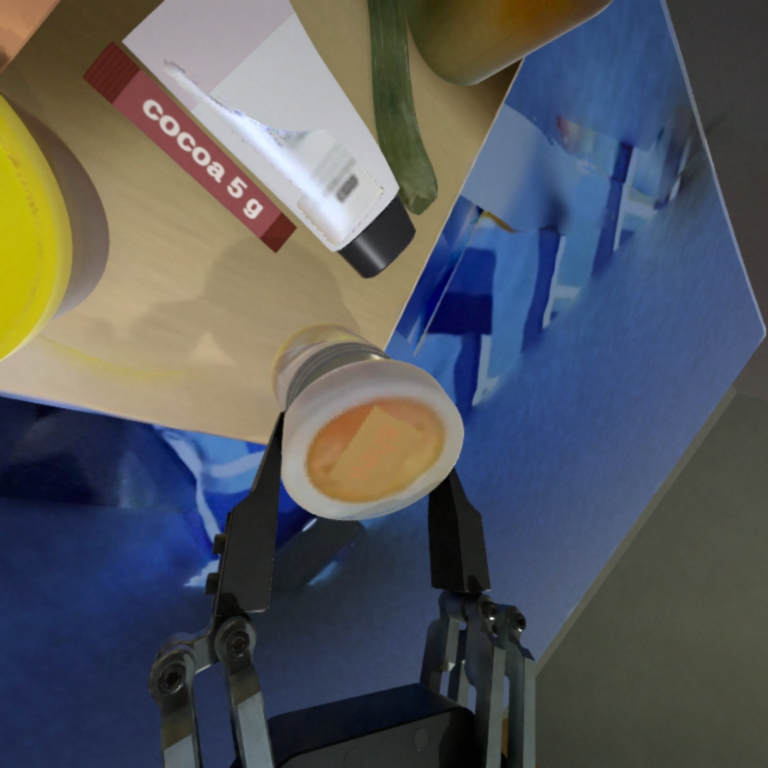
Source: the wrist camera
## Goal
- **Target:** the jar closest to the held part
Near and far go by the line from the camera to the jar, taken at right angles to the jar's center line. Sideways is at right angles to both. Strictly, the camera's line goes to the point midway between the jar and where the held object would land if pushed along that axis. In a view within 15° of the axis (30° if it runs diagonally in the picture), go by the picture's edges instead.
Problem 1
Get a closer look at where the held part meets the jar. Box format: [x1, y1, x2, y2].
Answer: [200, 250, 540, 590]
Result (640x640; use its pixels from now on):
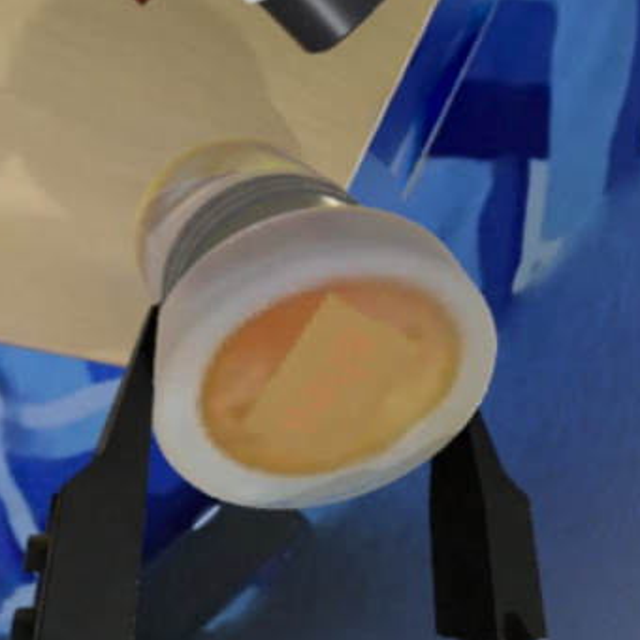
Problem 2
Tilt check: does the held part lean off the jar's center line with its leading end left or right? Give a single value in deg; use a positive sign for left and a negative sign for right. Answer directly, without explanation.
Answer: -14
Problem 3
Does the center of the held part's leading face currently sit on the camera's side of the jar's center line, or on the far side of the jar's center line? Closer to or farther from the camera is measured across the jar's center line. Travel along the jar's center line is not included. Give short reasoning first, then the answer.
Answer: Leading end at [317, 345], jar at [291, 302]
Gap along the axis ≈ 29.5 mm
Pushed straight on, it lands at [271, 288]
Its miss has a component of 23.1 px towards the camera
Scale that way ≈ 3.24 px/mm
Offset = 23.1 / 3.24 = 7.1 mm
Answer: camera's side
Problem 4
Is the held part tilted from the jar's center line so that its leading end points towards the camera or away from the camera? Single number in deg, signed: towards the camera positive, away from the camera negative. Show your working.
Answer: Leading end at [317, 345]
10 mm back along its center line: [329, 378]
If it were straight, that would be at [337, 369]
The difference has a component of 2.1 px away from the camera
At about 3.72 px/mm, that's 2.1 / 3.72 = 0.6 mm
Its back end leans asin(0.6 / 10) = 3° that way, so its leading end points towards the camera
Answer: 3
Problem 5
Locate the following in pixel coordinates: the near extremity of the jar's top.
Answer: [222, 216]
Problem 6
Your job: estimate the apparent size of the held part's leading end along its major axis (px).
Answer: 326
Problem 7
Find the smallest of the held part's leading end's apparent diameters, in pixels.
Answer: 237
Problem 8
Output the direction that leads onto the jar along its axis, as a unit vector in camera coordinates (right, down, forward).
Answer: [-0.43, -0.37, 0.82]
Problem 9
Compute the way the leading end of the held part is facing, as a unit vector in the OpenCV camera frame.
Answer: [-0.27, -0.54, 0.80]
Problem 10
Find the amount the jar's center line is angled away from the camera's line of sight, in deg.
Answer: 34
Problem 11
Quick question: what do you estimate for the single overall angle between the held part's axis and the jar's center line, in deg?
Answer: 14
